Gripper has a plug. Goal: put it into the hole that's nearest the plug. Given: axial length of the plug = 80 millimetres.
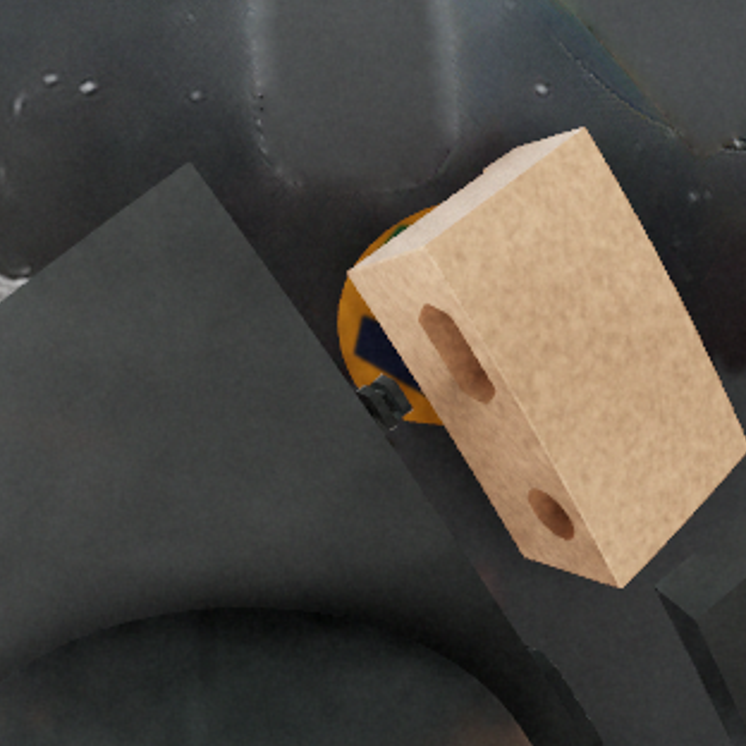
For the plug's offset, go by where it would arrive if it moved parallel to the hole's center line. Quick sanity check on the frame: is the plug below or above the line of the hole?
Above
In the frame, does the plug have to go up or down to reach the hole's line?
It has to go down in the frame.
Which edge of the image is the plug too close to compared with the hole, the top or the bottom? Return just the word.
top
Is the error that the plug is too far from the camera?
Yes
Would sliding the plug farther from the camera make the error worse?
Yes
